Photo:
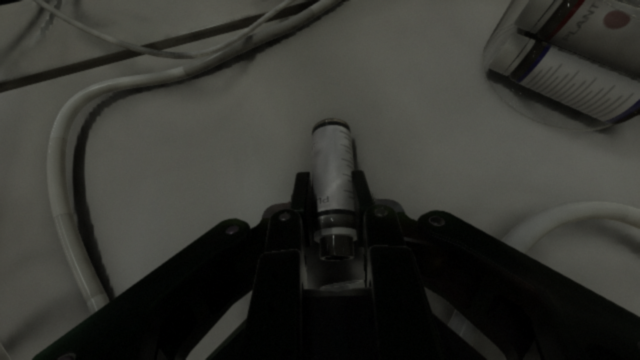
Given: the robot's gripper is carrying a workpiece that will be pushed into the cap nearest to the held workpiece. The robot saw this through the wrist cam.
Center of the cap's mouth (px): (341, 283)
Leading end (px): (337, 258)
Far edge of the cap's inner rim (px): (341, 282)
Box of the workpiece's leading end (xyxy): [319, 255, 354, 260]
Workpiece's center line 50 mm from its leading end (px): (332, 167)
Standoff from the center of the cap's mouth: 12.1 mm
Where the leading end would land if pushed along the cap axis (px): (341, 285)
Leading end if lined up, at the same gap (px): (337, 258)
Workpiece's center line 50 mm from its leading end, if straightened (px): (321, 163)
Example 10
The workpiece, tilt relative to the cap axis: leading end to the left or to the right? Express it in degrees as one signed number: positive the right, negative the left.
-7
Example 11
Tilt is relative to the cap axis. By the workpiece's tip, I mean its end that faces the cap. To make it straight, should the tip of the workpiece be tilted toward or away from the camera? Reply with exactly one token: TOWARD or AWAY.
AWAY
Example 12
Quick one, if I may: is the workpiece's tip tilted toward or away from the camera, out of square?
Toward
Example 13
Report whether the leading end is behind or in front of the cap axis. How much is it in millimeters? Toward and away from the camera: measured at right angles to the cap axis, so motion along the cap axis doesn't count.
Hard to tell from this view: somewhere between 27.0 mm in front and 4.0 mm in front. I'd look again from closer, or from another side.
